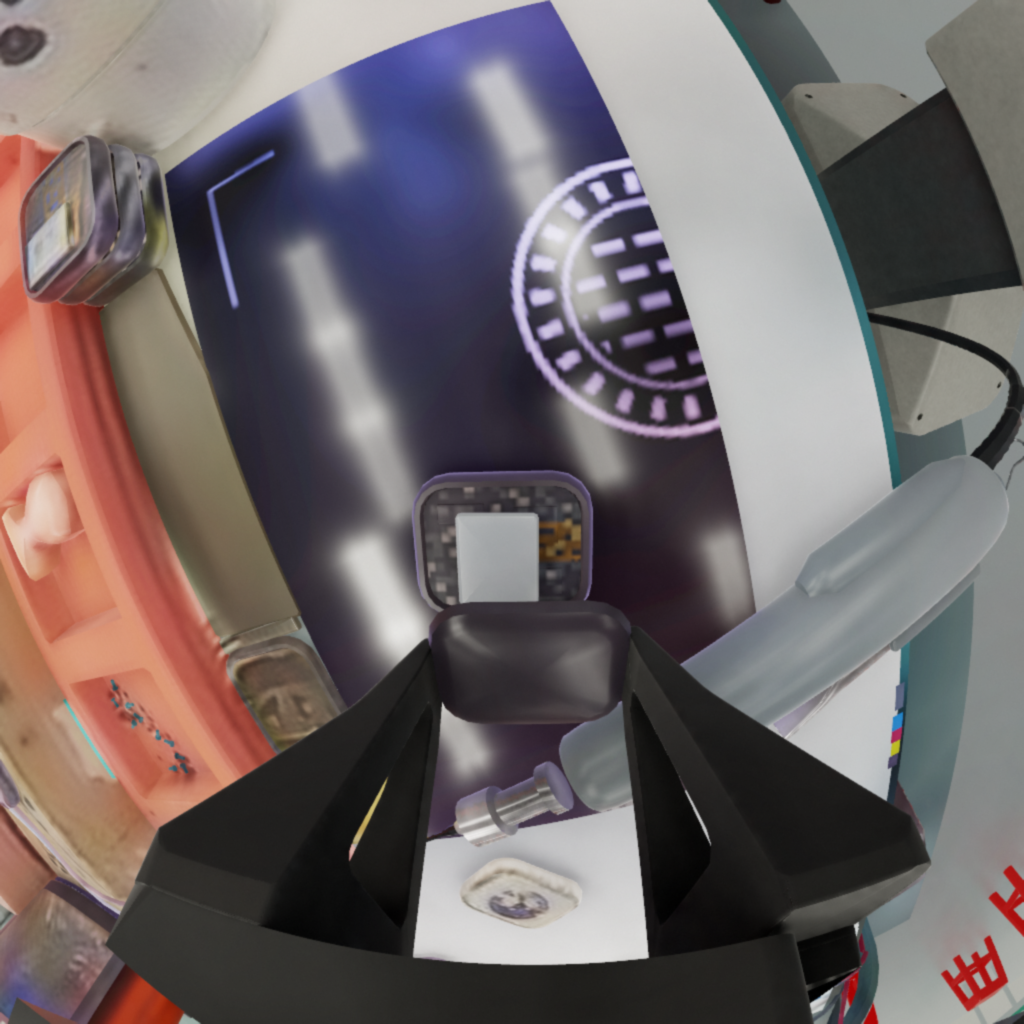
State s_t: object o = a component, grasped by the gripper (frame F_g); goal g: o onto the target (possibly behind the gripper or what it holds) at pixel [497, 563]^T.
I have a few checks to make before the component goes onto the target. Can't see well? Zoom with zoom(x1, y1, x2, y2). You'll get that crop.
zoom(290, 440, 700, 850)
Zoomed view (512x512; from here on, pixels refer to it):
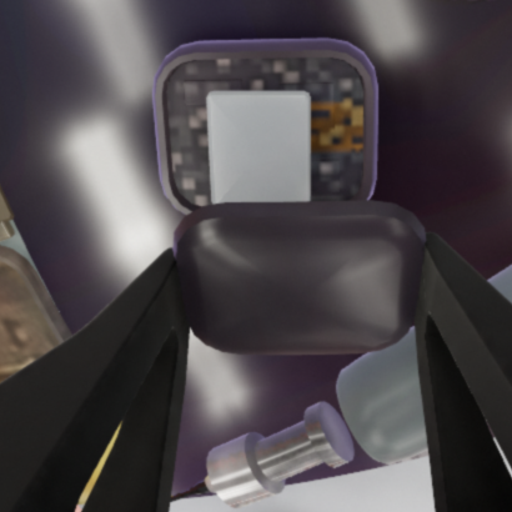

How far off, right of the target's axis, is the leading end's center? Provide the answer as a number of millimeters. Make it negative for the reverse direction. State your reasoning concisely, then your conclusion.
Leading end at (300, 279), target at (258, 153)
Gap along the axis ≈ 18.8 mm
Pushed straight on, it lands at (302, 232)
Its miss has a component of 53.8 px right
Scale that way ≈ 5.05 px/mm
Offset = 53.8 / 5.05 = 10.7 mm
Answer: +10.7

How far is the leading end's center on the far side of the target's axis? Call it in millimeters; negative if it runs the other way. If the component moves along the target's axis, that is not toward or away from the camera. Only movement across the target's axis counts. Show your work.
Leading end at (300, 279), target at (258, 153)
Gap along the axis ≈ 18.8 mm
Pushed straight on, it lands at (302, 232)
Its miss has a component of 72.2 px away from the camera
Scale that way ≈ 4.61 px/mm
Offset = 72.2 / 4.61 = 15.7 mm
Answer: +15.7

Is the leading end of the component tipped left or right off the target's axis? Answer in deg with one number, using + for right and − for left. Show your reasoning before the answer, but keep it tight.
Leading end at (300, 279)
10 mm back along its center line: (300, 321)
If it were straight, that would be at (298, 311)
The difference has a component of 3.3 px right
At about 6.14 px/mm, that's 3.3 / 6.14 = 0.5 mm
Its back end leans asin(0.5 / 10) = 3° that way, so its leading end points left
Answer: -3

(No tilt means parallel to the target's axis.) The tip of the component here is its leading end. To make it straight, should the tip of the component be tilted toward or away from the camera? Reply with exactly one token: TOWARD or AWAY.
AWAY

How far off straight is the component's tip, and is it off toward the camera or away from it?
13°, toward the camera

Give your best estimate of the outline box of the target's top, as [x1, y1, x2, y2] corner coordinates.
[204, 93, 311, 211]

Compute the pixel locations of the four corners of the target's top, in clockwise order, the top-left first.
(204, 93), (311, 93), (310, 211), (210, 209)
